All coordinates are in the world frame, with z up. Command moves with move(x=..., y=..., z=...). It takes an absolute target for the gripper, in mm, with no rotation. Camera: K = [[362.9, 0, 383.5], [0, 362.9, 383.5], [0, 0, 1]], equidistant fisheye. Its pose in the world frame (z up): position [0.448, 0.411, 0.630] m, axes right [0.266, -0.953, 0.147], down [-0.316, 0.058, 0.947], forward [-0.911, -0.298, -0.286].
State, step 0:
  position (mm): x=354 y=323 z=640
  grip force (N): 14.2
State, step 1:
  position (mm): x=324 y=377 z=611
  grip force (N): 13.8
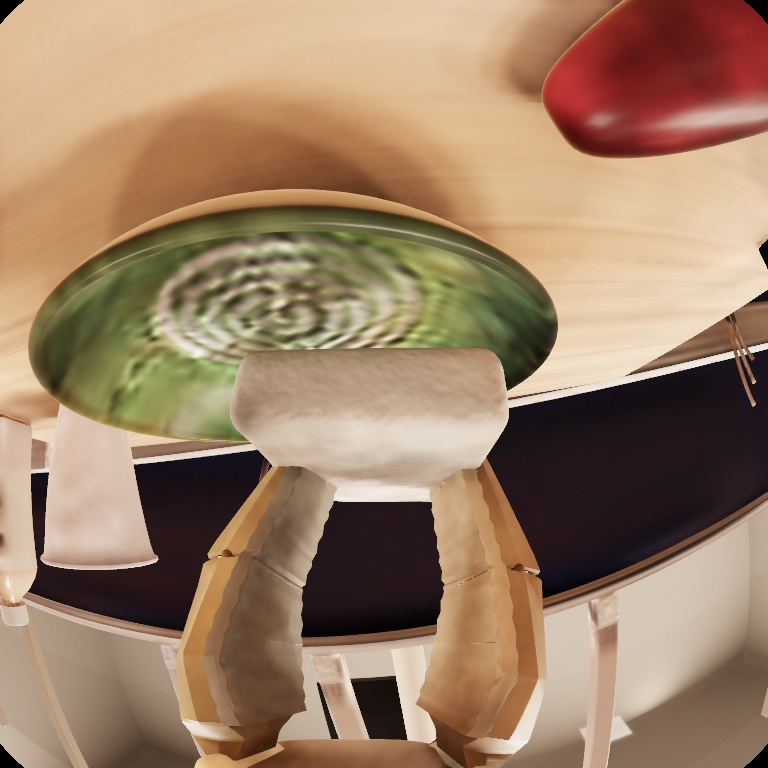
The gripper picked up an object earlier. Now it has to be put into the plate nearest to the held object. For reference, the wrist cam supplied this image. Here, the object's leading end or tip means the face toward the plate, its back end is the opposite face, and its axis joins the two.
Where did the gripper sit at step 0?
x=354 y=323 z=640
